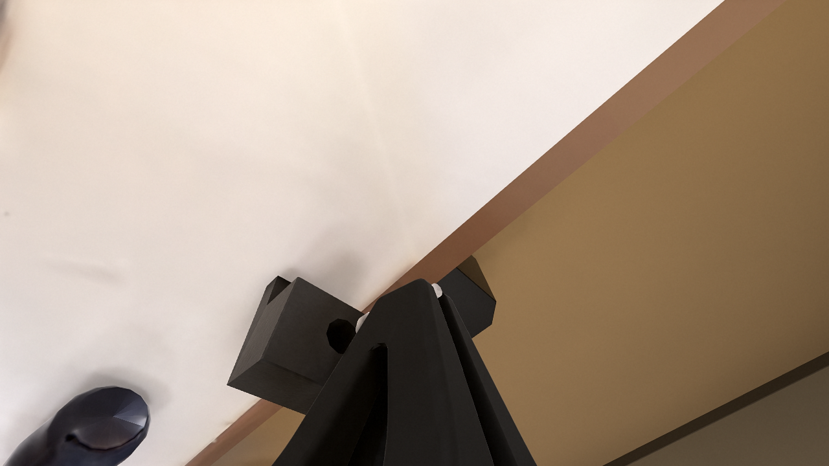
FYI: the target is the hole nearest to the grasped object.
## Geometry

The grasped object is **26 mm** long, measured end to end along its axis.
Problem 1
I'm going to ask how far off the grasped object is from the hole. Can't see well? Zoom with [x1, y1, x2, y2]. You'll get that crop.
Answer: [270, 270, 420, 420]
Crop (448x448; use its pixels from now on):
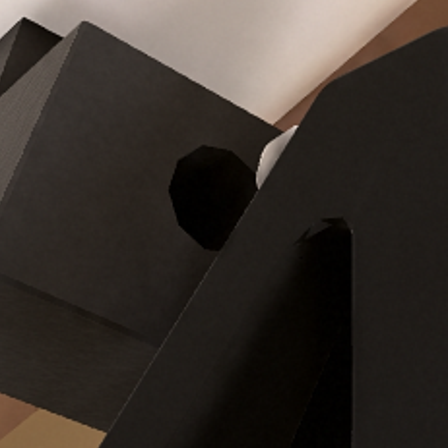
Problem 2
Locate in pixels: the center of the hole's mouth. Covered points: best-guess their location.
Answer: (219, 198)
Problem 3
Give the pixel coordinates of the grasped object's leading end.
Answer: (274, 184)
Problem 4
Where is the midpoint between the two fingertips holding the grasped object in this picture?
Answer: (429, 80)
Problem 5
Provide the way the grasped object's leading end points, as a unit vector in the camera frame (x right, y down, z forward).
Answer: [-0.67, 0.50, 0.55]
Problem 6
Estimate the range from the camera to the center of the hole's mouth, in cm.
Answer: 10.6 cm
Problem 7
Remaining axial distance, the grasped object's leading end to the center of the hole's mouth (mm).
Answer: 16.1 mm
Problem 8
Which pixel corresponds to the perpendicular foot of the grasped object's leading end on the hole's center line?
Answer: (318, 134)
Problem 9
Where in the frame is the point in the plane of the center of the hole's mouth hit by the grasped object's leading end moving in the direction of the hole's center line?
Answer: (172, 247)
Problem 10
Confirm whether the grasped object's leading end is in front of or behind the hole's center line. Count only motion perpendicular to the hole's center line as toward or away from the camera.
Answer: In front
